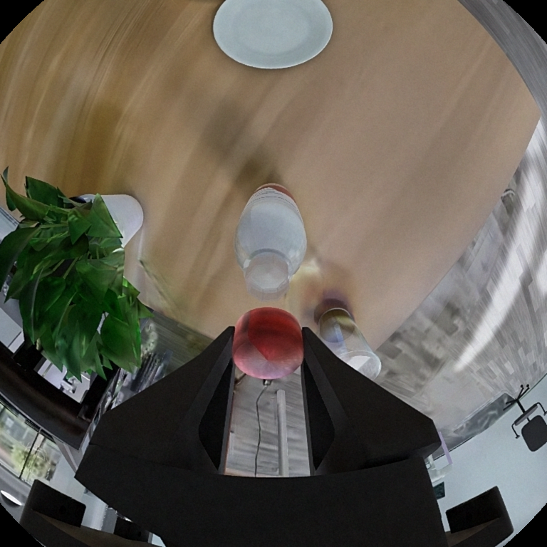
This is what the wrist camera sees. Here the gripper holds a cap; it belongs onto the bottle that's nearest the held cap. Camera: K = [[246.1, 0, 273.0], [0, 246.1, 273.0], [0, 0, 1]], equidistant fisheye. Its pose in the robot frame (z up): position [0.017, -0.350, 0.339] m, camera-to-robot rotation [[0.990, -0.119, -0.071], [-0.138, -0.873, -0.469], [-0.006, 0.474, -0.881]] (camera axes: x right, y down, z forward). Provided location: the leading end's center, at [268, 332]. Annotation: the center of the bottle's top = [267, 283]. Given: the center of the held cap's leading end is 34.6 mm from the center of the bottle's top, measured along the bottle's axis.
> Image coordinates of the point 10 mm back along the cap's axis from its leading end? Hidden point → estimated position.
[268, 348]
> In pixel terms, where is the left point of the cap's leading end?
[234, 331]
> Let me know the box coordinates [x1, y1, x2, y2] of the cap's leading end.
[235, 307, 301, 353]
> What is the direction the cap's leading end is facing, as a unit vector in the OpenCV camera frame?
[-0.01, -0.53, 0.85]
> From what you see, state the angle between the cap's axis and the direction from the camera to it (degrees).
45.6
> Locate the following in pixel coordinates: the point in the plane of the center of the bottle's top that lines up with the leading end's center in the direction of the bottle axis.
[269, 293]
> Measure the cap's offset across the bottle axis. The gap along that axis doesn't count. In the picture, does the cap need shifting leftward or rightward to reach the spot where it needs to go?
It needs shifting leftward.
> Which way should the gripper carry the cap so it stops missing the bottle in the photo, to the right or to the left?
It should carry it to the left.
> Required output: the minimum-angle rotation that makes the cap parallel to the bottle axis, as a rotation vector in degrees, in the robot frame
[-4, -1, 0]
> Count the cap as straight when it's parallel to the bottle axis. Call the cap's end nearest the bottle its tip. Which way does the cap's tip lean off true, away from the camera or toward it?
Toward
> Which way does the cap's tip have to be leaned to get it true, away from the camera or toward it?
Away
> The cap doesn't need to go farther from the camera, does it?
No, it doesn't.
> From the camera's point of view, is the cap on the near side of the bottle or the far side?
The far side.
